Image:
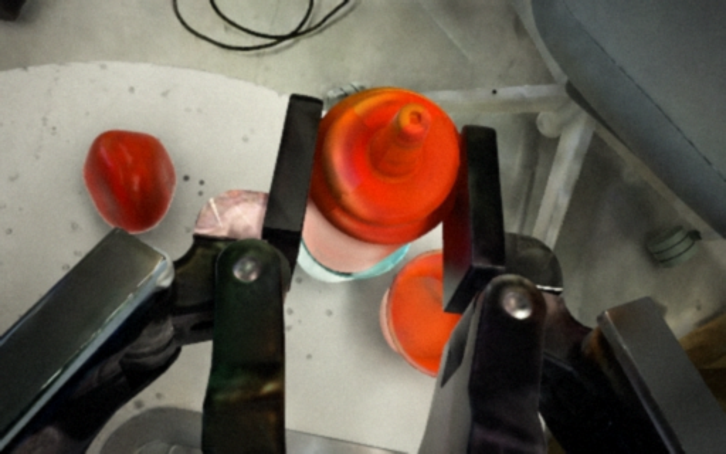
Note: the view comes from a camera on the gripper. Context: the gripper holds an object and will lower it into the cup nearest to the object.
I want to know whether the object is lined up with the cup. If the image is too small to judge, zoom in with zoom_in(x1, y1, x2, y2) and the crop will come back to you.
zoom_in(140, 0, 590, 450)
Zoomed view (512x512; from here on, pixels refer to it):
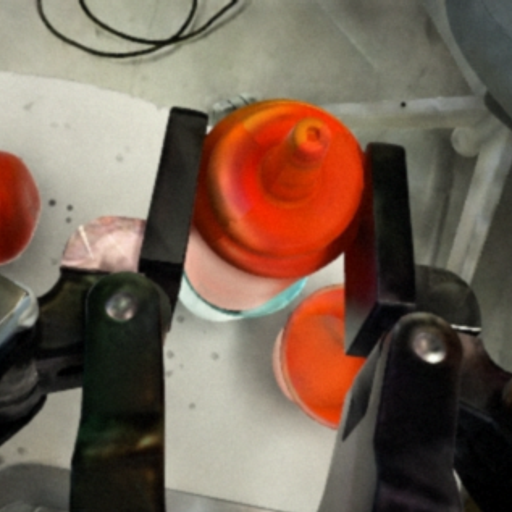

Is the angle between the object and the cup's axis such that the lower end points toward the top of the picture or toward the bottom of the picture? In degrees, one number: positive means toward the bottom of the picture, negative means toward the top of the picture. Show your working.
Lower end at (237,256)
50 mm back along its center line: (260,239)
If it were straight, that would be at (276,215)
The difference has a component of 24.7 px toward the bottom of the picture
At about 4.04 px/mm, that's 24.7 / 4.04 = 6.1 mm
Its top leans asin(6.1 / 50) = 7° that way, so its lower end points toward the top of the picture
=> -7

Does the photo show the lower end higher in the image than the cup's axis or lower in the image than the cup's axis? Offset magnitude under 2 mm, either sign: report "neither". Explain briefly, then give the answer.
Lower end at (237,256), cup at (246,250)
Gap along the axis ≈ 22.9 mm
Pushed straight in, it lands at (225,269)
Its miss has a component of 19.7 px toward the bottom of the picture
Scale that way ≈ 2.79 px/mm
Offset = 19.7 / 2.79 = 7.1 mm
=> lower

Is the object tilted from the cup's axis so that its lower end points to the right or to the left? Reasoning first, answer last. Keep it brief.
Lower end at (237,256)
50 mm back along its center line: (260,239)
If it were straight, that would be at (276,215)
The difference has a component of 16.0 px to the left
At about 4.05 px/mm, that's 16.0 / 4.05 = 4.0 mm
Its top leans asin(4.0 / 50) = 5° that way, so its lower end points to the right
=> right

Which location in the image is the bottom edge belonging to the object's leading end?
(236,310)

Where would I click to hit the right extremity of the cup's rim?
(309,253)

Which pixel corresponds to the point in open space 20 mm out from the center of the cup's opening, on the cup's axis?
(258,237)

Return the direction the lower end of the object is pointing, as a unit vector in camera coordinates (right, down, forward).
[-0.13, 0.08, 0.99]

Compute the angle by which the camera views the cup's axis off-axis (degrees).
17

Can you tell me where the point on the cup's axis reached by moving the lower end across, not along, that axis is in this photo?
(260,235)
